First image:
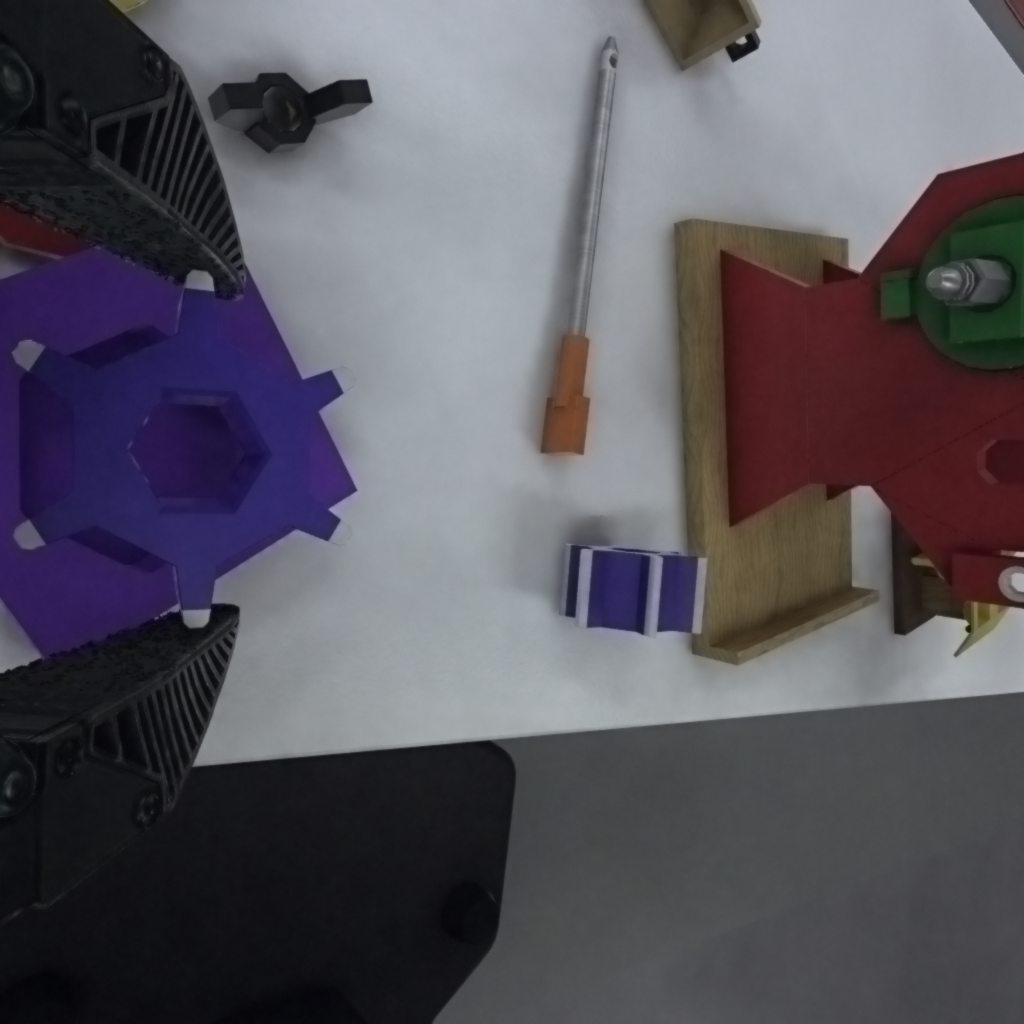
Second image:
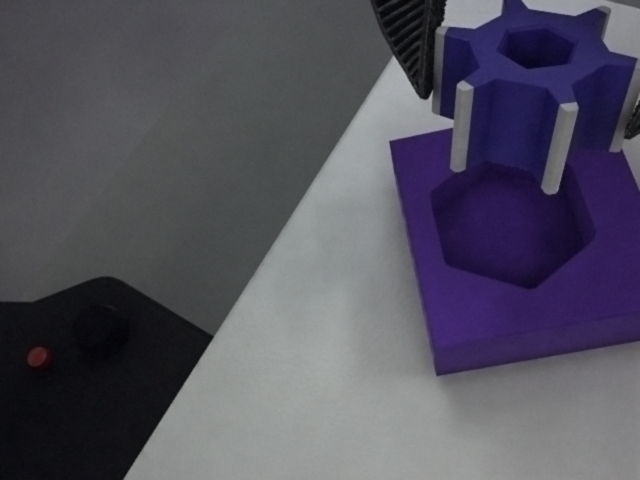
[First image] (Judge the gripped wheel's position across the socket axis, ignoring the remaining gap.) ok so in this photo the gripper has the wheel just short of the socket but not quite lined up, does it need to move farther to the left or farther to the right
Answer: farther to the right
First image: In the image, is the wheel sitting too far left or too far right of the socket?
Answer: Left
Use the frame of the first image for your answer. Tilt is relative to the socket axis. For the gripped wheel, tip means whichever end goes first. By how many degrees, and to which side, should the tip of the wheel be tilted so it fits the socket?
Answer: 14° to the left
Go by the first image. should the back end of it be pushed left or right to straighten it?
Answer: right
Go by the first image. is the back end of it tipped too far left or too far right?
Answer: left
